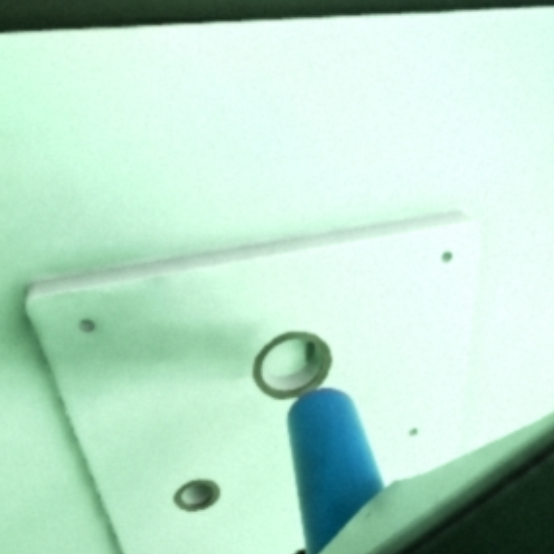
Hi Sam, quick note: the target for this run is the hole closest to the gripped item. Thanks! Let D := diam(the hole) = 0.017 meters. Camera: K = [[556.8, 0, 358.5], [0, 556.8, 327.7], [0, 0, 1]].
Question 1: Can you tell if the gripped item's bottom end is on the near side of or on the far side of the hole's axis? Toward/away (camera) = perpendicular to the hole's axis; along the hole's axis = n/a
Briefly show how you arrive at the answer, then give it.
Leading end at [322, 417], hole at [293, 366]
Gap along the axis ≈ 28.1 mm
Pushed straight in, it lands at [290, 351]
Its miss has a component of 15.1 px to the near side
Scale that way ≈ 3.0 px/mm
Offset = 15.1 / 3.0 = 5.0 mm
Final answer: near side

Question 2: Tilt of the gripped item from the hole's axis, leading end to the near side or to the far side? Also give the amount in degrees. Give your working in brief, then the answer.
Leading end at [322, 417]
30 mm back along its center line: [346, 512]
If it were straight, that would be at [371, 520]
The difference has a component of 16.2 px to the near side
At about 3.44 px/mm, that's 16.2 / 3.44 = 4.7 mm
Its tail end leans asin(4.7 / 30) = 9° that way, so its leading end points to the far side
Final answer: far side, 9 degrees
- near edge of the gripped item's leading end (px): [309, 389]
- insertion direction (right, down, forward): [-0.35, -0.50, 0.79]
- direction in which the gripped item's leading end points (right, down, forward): [-0.20, -0.42, 0.89]
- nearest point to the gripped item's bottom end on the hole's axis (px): [324, 433]
